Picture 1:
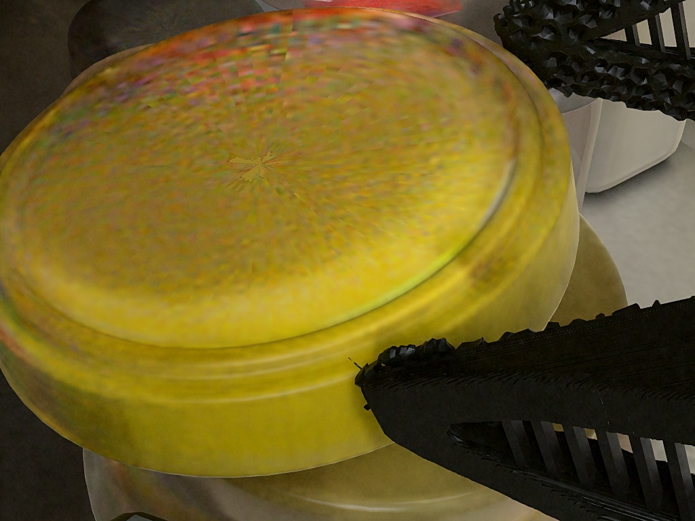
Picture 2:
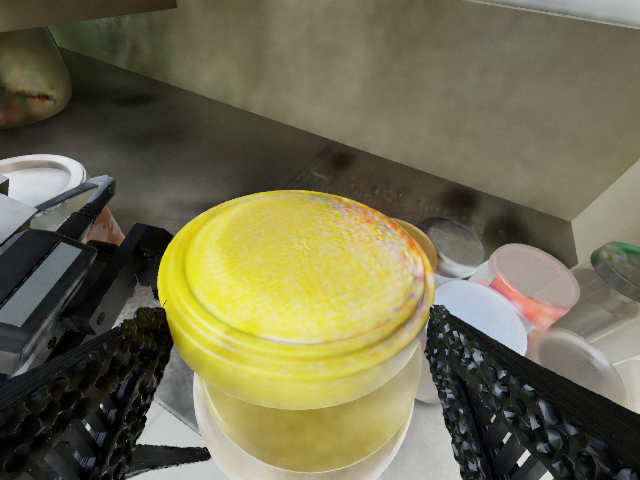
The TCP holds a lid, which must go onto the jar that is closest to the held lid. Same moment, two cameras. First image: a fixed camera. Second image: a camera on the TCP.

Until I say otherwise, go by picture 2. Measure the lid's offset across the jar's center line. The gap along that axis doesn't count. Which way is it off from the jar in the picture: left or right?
Left

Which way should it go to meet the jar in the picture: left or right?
Right

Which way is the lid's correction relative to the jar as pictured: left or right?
Right

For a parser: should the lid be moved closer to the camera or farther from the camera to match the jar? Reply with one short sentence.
It should be moved closer to the camera.

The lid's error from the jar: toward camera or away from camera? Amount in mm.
Away from camera, 17 mm.

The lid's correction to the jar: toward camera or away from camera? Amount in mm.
Toward camera, 17 mm.

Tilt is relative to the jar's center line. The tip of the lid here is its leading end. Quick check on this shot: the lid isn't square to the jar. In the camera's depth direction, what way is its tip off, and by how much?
Toward the camera, 12°
